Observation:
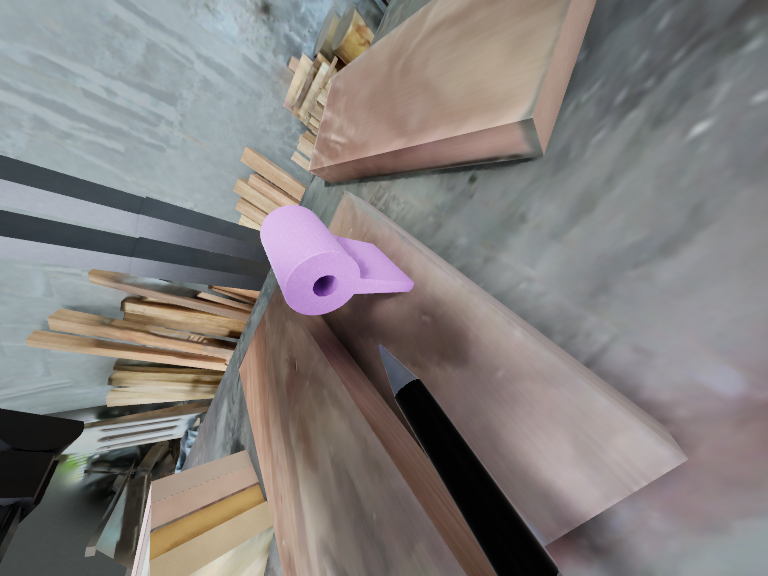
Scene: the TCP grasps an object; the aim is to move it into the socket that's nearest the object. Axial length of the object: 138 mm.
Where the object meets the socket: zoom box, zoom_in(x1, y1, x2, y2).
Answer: zoom_in(230, 210, 490, 470)
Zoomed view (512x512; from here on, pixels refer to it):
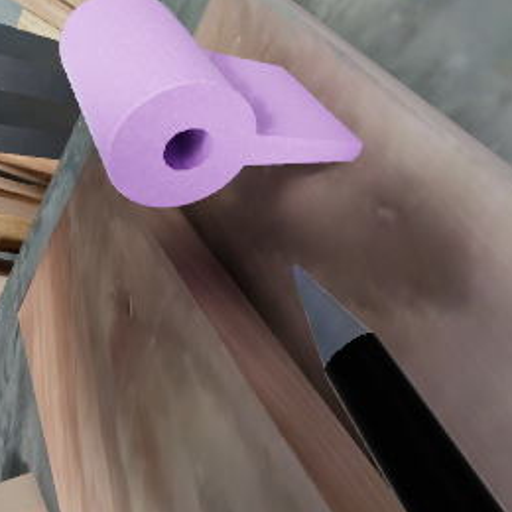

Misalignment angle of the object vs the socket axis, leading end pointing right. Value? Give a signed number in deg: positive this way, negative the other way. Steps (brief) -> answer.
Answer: Leading end at (293, 267)
20 mm back along its center line: (382, 403)
If it were straight, that would be at (387, 403)
The difference has a component of 3.8 px left
At about 9.36 px/mm, that's 3.8 / 9.36 = 0.4 mm
Its rear end leans asin(0.4 / 20) = 1° that way, so its leading end points right
So: 1

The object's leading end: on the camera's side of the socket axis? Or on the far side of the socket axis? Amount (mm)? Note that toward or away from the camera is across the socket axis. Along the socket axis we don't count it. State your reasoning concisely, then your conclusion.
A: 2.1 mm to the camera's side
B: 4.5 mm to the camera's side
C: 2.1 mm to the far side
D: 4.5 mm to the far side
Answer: Leading end at (293, 267), socket at (189, 150)
Gap along the axis ≈ 28.6 mm
Pushed straight in, it lands at (211, 146)
Its miss has a component of 8.8 px away from the camera
Scale that way ≈ 4.17 px/mm
Offset = 8.8 / 4.17 = 2.1 mm
So: C

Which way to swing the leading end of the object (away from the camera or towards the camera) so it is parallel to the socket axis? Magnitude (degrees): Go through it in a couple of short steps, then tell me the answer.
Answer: If it were straight, the object would be seen about 63° from end-on
It's seen about 59° from end-on
Its rear end leans 63 - 59 = 4° towards the camera, so its leading end points away from the camera
So: Towards, 4°

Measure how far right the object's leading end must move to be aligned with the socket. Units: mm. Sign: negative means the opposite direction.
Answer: -3.5
